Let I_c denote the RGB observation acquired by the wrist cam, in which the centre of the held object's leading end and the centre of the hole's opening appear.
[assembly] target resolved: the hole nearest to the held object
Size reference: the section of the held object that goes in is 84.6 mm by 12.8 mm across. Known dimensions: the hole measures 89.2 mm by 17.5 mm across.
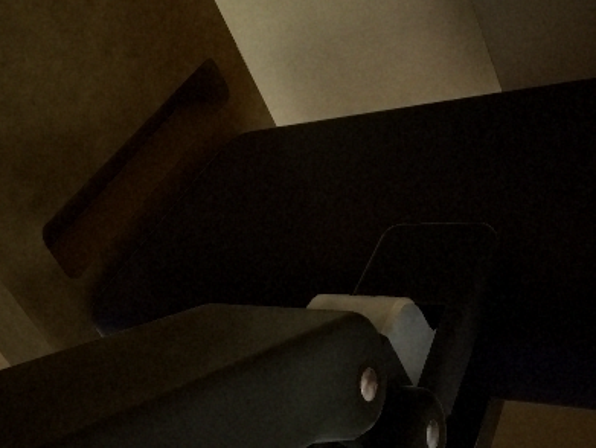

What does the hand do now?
Move the held object 22 mm up in the image and 4 mm towards the camera. Then slide it straight in.

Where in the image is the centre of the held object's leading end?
[172, 228]

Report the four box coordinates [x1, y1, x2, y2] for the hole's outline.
[45, 63, 228, 271]

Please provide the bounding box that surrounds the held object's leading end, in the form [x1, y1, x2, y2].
[83, 138, 241, 339]

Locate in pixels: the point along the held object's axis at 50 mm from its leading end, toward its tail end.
[316, 221]

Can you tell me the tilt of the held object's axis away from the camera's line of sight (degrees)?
45 degrees

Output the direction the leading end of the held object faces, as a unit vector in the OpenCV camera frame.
[-0.74, 0.10, 0.66]

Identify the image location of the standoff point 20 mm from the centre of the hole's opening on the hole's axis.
[201, 149]

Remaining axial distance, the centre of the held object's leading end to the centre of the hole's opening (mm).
3 mm

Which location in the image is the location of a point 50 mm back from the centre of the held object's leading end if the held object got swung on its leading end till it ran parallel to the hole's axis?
[317, 223]

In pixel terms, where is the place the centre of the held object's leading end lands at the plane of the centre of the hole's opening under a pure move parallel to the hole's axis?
[165, 228]

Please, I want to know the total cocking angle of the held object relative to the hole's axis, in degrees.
1 degree
